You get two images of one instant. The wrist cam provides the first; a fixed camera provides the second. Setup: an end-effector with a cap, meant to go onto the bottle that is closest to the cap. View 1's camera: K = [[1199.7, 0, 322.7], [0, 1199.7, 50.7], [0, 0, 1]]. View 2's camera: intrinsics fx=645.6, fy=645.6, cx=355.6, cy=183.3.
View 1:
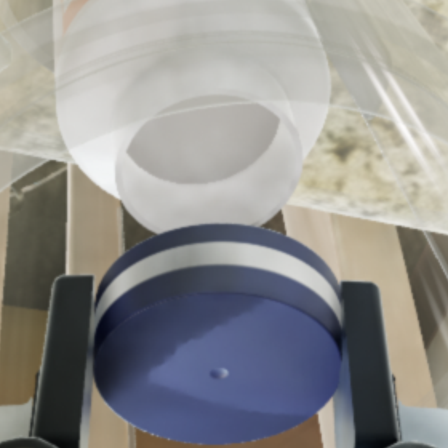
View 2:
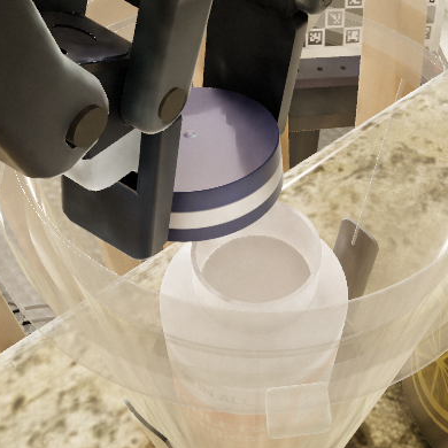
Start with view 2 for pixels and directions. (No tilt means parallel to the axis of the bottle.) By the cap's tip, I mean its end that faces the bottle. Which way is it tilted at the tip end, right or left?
right
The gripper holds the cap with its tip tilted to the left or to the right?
The tip is tilted to the right.
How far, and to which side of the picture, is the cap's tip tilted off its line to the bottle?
2° to the right
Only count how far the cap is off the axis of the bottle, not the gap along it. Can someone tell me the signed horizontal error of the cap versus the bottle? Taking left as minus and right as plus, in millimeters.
-13.8 mm
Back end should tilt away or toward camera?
toward
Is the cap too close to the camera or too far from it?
Too far
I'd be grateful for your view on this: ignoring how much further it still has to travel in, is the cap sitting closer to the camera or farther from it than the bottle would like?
farther
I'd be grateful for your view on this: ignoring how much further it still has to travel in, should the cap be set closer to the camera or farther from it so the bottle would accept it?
closer
